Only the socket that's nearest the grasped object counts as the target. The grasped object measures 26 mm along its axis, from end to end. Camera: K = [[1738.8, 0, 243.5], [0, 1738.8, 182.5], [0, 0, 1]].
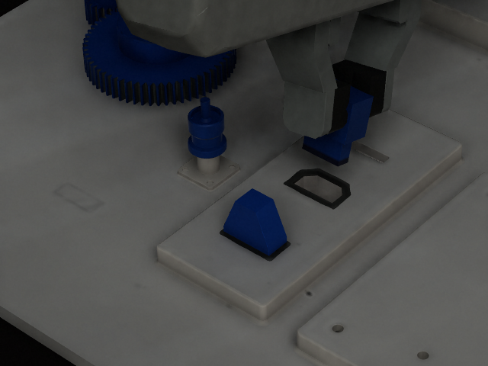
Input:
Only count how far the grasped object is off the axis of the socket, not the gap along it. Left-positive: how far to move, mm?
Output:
1.9 mm
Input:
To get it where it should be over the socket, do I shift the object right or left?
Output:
left
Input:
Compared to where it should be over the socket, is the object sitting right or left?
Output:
right
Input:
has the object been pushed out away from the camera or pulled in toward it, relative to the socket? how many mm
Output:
pulled in toward the camera, 1.4 mm
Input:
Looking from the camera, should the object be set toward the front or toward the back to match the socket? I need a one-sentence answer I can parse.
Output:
It should be set toward the back.
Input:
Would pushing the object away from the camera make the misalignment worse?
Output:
No
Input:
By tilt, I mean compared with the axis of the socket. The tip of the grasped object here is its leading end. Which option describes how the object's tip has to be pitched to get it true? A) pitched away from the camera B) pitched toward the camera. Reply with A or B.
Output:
A
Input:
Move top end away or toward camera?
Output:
toward
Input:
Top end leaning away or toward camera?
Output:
away
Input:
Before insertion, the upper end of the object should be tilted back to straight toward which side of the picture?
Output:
Left
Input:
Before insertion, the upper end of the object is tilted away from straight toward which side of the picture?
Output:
Right
